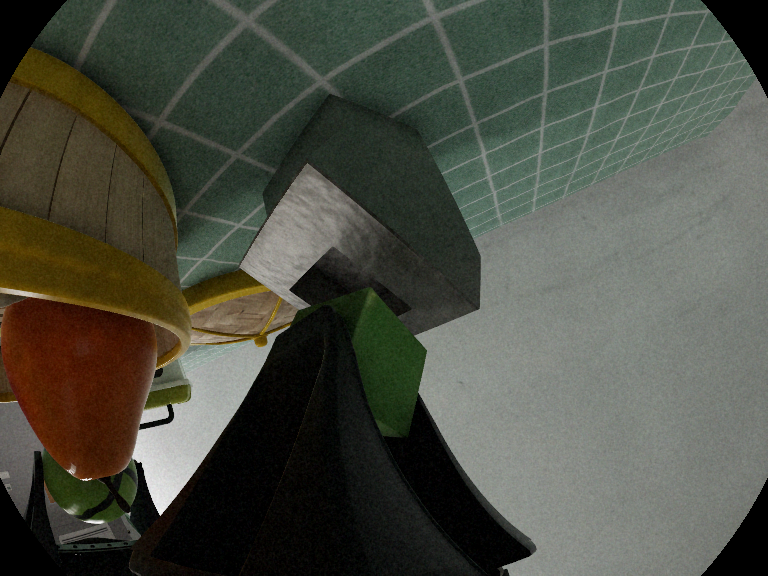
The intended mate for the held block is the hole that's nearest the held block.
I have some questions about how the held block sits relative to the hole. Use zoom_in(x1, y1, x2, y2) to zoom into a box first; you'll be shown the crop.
zoom_in(190, 40, 550, 400)
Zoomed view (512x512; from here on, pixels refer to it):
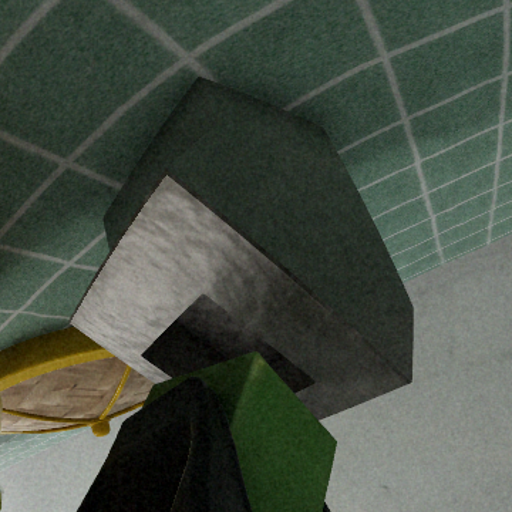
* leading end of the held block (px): (243, 411)
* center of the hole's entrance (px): (221, 367)
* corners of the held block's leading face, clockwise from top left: (152, 381), (258, 347), (339, 441), (234, 454)
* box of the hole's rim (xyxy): [138, 293, 318, 421]
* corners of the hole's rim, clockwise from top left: (138, 354), (203, 293), (318, 382), (235, 421)
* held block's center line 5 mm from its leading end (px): (237, 428)
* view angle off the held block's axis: 58°
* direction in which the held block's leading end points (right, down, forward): [0.25, -0.71, 0.65]
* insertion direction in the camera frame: [0.24, -0.73, 0.64]
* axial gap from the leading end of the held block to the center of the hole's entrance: 0.0145 m
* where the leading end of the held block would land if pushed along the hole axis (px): (259, 367)
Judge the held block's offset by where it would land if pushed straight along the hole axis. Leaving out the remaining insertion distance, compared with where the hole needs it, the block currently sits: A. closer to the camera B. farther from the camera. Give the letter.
A
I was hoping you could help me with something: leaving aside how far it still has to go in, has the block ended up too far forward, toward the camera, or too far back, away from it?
forward
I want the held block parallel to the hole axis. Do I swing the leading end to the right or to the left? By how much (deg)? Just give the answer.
1° left
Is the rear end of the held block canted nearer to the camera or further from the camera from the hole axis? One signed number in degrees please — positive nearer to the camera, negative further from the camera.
1
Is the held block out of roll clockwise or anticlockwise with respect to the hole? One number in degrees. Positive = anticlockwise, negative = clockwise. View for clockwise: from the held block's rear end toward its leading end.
-14
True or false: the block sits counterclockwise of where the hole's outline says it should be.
False.
